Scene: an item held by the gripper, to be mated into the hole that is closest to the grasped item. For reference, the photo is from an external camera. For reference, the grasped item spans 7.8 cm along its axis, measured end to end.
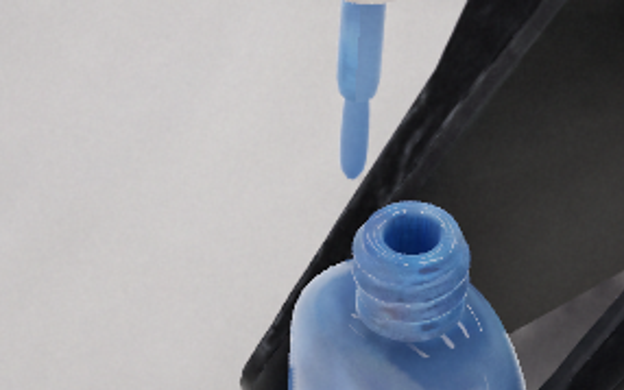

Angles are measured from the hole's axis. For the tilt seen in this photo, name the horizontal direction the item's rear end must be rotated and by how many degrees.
Left, 2°
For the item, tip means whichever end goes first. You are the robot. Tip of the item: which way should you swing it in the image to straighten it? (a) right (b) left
a
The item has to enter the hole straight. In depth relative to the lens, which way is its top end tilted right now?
Toward the lens
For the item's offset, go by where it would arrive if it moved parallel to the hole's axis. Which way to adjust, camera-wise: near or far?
Near.
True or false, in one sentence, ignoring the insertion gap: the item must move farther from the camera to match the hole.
False, it must not move farther from the camera.
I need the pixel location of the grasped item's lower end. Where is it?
[351, 175]
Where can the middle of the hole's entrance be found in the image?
[411, 233]
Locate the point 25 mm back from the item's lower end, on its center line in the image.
[362, 12]
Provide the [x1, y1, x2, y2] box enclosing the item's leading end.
[339, 166, 364, 184]
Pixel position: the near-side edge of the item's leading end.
[351, 184]
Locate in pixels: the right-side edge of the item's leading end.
[364, 175]
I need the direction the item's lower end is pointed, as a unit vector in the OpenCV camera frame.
[-0.07, 0.65, 0.76]
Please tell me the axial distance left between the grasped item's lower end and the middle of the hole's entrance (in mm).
2 mm
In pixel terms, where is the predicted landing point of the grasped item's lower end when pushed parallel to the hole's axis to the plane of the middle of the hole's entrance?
[351, 188]
